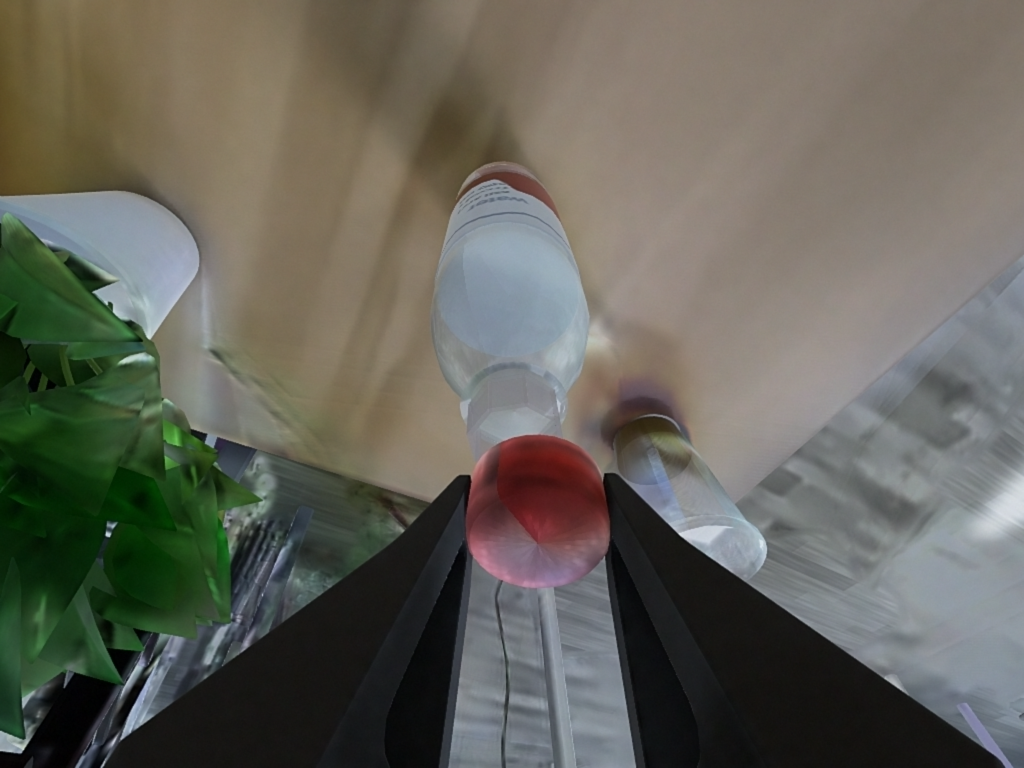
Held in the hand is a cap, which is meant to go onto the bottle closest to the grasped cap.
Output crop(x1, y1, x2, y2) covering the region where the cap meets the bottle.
crop(400, 350, 630, 580)
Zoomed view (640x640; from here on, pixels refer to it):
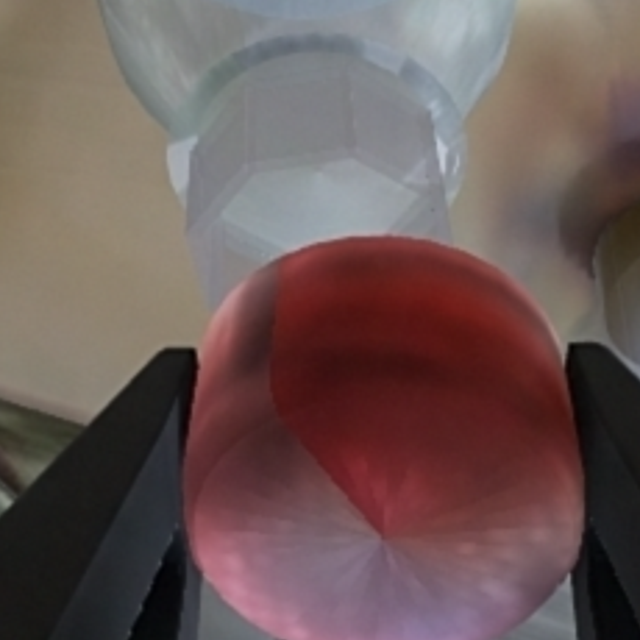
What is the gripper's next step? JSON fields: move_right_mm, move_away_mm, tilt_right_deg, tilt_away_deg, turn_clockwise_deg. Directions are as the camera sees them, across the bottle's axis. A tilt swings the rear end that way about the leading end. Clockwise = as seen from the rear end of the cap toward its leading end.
{"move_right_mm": -4.5, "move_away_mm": -0.4, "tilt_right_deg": 3, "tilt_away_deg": 5, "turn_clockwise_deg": 0}
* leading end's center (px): (381, 383)
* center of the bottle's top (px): (321, 254)
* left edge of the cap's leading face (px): (197, 391)
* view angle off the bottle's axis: 42.5°
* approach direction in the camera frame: [-0.03, -0.58, 0.81]
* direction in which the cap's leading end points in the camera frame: [0.03, -0.51, 0.86]
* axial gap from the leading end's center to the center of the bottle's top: 16.8 mm
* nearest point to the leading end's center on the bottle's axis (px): (329, 384)
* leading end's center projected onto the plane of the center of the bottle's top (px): (368, 254)
